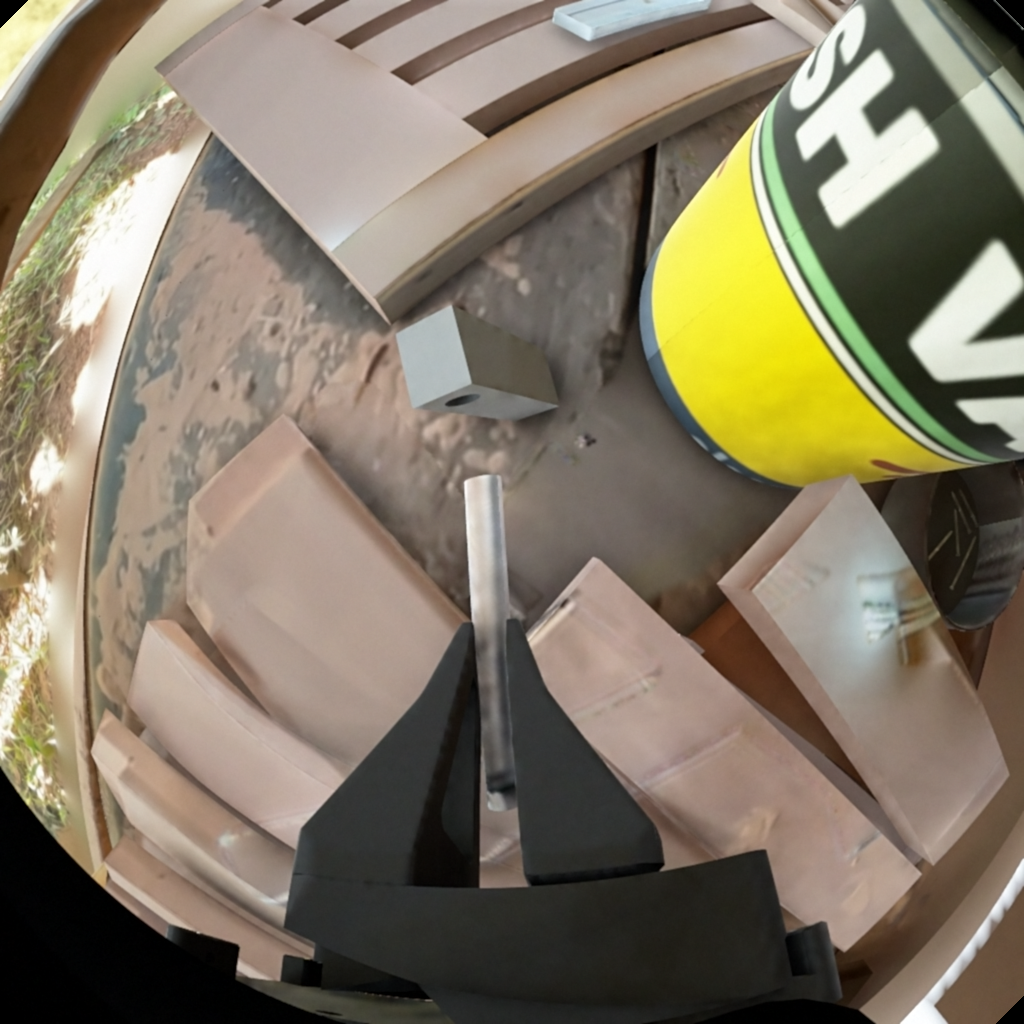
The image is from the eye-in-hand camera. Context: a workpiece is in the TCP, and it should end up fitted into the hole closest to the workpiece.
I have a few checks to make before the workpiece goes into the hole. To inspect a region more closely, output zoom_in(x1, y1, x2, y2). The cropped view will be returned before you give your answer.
zoom_in(270, 320, 600, 650)
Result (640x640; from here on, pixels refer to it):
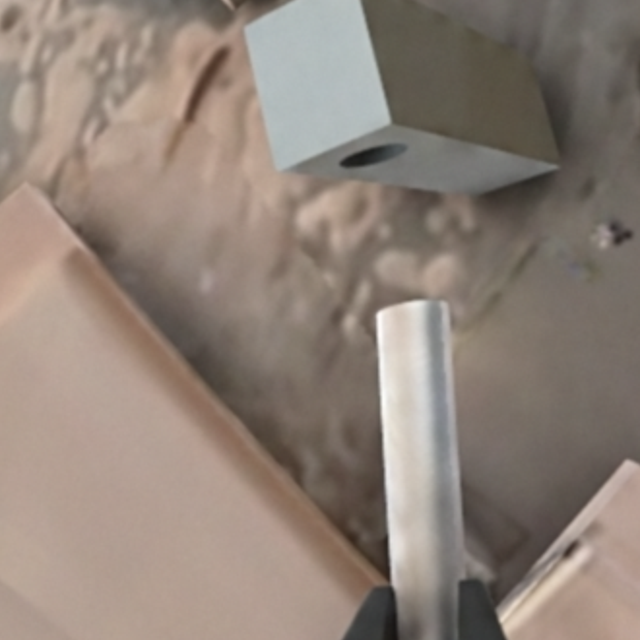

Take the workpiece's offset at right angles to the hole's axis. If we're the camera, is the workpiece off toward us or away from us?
toward us

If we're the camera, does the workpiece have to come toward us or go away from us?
away from us

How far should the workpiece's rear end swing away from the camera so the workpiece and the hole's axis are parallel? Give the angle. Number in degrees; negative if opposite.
11

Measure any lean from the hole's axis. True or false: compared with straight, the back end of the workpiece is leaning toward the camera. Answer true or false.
true
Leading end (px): (412, 306)
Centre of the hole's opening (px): (373, 156)
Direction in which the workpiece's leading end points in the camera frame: [-0.07, -0.98, 0.20]
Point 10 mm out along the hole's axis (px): (387, 212)
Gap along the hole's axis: 27 mm
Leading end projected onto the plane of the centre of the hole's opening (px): (368, 132)
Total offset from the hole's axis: 15 mm
